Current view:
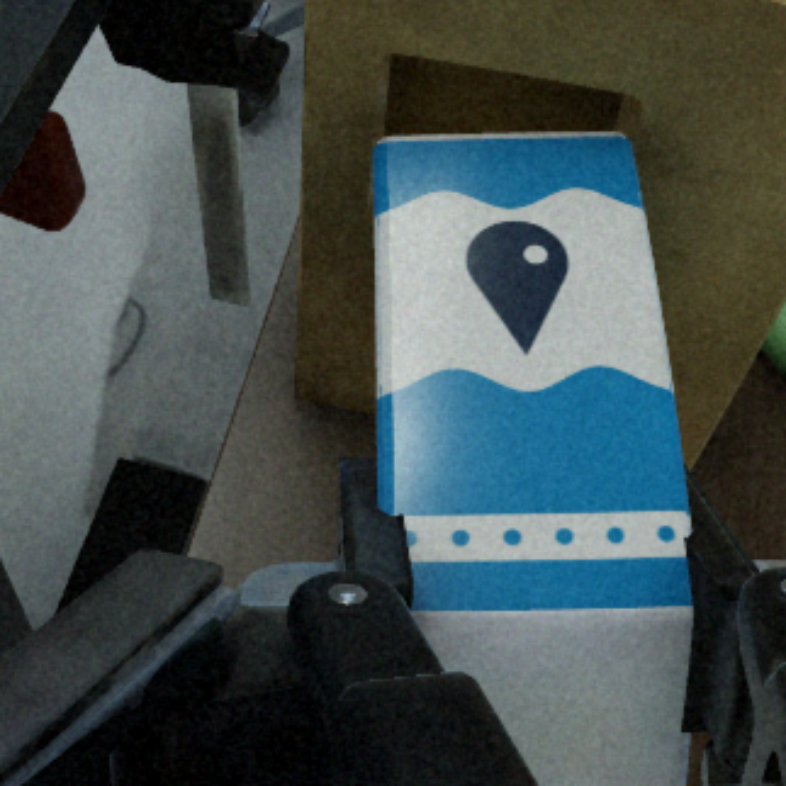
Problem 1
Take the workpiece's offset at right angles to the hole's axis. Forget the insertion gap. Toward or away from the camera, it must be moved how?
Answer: Toward the camera

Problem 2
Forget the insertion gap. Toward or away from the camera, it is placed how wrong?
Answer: Too far away from the camera

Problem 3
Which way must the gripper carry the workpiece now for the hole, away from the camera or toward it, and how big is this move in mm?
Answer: Toward the camera, 6.3 mm.

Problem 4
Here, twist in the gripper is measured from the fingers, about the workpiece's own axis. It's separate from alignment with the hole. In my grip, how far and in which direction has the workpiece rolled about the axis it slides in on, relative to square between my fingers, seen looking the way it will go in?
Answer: 6.2° counterclockwise

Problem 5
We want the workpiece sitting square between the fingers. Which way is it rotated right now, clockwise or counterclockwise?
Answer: Right now it's rotated counterclockwise, by 6.2°.

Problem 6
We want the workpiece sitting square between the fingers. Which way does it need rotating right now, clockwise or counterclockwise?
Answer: It needs rotating clockwise, by 6.2°.

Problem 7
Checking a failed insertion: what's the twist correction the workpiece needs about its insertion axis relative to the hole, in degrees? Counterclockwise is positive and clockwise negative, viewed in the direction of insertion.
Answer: -6.9°

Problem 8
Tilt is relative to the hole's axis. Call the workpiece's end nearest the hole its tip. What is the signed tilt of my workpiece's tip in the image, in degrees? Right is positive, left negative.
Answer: -9.7°

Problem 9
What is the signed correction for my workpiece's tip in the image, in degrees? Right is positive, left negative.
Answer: 9.7°

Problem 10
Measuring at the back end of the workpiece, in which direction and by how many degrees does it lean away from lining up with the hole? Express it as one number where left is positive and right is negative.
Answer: -9.7°

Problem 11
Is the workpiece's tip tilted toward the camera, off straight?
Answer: Yes.

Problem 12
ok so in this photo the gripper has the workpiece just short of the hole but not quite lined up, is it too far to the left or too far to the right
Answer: too far to the right

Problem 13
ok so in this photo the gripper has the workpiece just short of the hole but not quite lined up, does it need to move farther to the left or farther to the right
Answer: farther to the left
